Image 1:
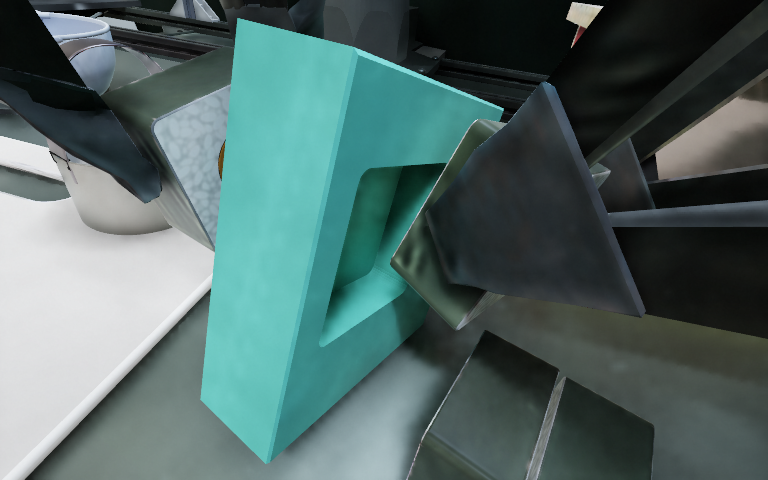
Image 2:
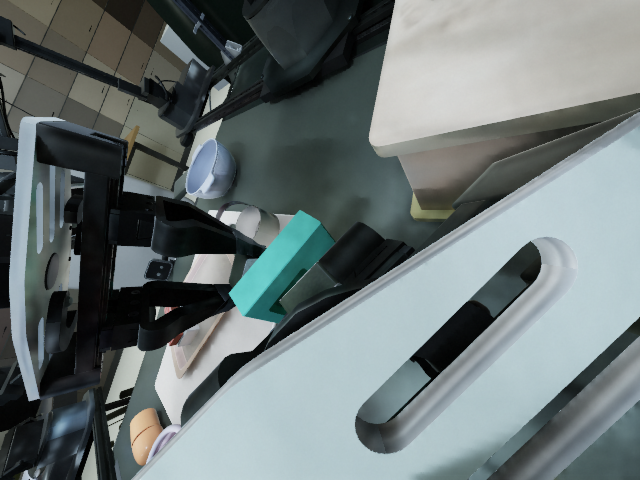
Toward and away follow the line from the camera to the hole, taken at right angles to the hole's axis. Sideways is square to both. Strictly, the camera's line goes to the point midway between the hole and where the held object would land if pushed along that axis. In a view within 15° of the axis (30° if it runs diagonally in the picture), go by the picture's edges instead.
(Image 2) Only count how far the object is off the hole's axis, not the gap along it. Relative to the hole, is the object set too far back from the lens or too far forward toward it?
Too far forward toward the lens, 17 mm.

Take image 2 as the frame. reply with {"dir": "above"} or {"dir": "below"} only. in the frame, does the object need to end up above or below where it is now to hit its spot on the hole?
{"dir": "below"}

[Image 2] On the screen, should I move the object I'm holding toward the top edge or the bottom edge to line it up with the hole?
bottom

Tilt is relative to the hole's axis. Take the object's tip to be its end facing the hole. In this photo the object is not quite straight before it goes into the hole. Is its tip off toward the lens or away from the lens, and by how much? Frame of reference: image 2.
Toward the lens, 14°

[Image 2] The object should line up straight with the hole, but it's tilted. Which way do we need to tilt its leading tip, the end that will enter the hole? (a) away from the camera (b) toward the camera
a

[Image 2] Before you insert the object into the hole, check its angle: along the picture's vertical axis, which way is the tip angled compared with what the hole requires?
Up

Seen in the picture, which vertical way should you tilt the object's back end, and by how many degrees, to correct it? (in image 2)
Up, 5°

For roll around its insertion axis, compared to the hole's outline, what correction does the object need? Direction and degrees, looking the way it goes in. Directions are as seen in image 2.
Clockwise 3°

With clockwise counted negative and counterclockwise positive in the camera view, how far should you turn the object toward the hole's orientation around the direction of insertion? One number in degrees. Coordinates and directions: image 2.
-3°
